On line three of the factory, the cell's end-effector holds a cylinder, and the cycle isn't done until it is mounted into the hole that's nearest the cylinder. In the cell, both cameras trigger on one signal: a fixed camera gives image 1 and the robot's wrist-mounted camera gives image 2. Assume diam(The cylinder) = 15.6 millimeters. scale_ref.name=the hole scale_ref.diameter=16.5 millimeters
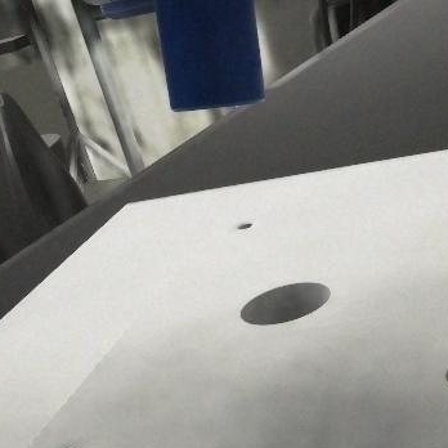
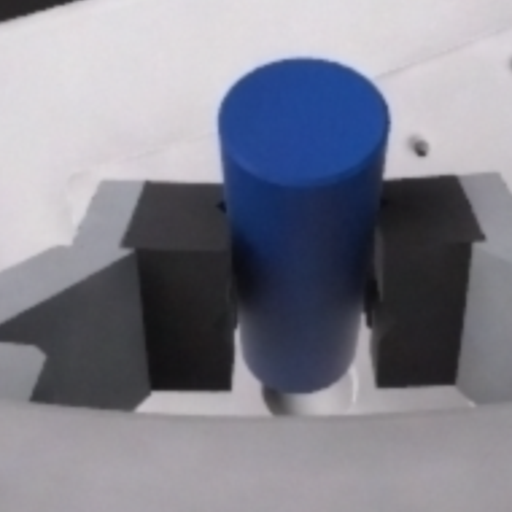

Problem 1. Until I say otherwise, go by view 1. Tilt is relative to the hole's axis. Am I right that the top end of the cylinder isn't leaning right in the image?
No
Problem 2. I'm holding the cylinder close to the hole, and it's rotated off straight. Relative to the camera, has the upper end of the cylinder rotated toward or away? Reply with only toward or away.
away
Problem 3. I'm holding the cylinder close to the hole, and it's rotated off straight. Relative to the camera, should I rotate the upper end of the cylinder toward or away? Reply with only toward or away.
toward
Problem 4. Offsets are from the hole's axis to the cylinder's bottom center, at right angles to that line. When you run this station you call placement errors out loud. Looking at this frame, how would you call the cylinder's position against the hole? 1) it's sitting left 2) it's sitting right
1
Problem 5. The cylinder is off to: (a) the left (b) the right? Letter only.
a
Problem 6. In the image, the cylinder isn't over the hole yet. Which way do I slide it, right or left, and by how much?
Right, 1.7 mm
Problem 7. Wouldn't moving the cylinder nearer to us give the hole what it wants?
Yes
